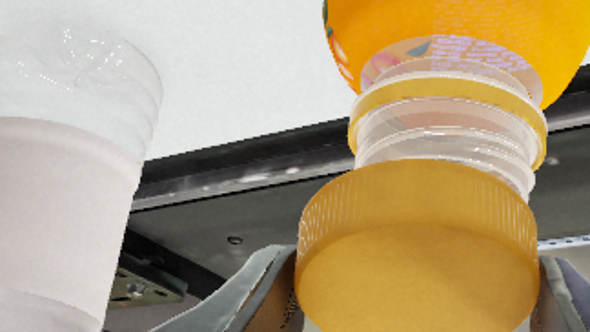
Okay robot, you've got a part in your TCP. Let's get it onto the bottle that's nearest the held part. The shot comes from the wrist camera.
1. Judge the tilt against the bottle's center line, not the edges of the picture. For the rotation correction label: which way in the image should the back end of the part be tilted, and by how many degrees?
Left, 4°

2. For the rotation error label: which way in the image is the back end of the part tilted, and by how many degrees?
Right, 4°

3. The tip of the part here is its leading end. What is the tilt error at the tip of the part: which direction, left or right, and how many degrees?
Left, 4°

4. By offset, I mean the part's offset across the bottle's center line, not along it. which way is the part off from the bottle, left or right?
left

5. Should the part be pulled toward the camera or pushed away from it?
pushed

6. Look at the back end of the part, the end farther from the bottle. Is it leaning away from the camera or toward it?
Toward it

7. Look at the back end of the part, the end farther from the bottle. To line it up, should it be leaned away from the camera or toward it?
Away
